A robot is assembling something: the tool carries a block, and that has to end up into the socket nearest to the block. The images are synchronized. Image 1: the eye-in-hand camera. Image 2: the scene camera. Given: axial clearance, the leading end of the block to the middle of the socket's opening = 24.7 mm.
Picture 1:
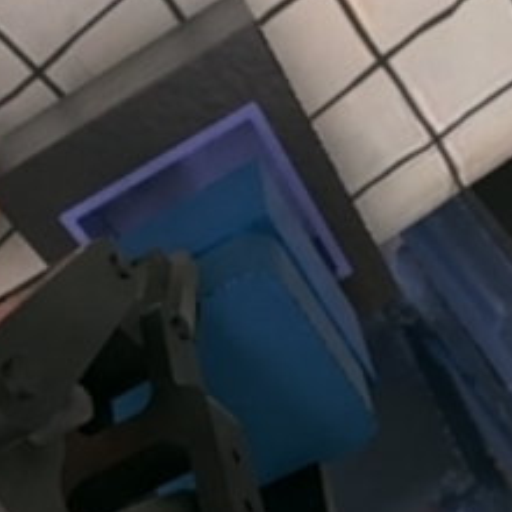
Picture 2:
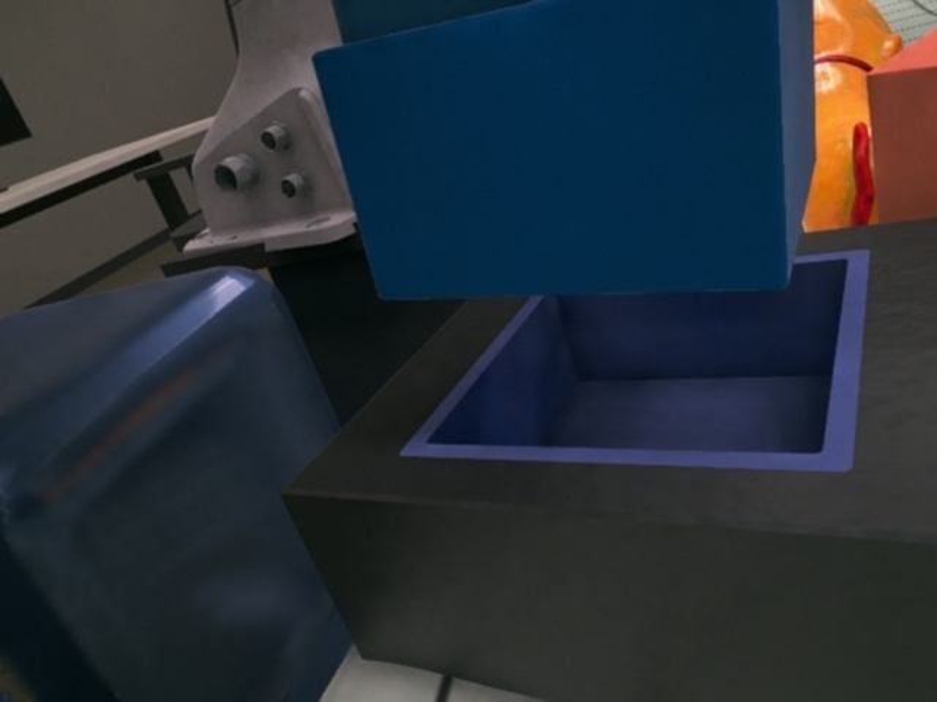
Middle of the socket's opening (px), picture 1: [212, 246]
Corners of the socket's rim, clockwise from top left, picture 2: [551, 287], [848, 258], [822, 454], [424, 443]
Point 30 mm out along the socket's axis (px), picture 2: [612, 194]
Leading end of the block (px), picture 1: [221, 287]
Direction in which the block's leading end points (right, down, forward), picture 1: [-0.03, -0.52, 0.85]
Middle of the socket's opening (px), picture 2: [647, 346]
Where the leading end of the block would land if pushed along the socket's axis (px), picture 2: [641, 347]
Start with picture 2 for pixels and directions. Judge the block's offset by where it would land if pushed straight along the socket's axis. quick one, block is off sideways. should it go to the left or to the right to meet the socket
to the right
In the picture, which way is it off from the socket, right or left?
left
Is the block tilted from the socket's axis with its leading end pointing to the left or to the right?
Left
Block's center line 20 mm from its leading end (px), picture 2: [597, 108]
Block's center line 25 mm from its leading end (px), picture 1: [223, 332]
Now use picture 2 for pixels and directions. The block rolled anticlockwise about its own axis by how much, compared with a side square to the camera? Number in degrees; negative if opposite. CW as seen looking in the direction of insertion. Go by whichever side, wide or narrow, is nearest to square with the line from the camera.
-18
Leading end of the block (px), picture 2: [613, 225]
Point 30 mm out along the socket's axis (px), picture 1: [220, 295]
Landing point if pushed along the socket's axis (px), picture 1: [215, 247]
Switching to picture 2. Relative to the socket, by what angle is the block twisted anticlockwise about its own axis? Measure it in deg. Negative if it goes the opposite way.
2
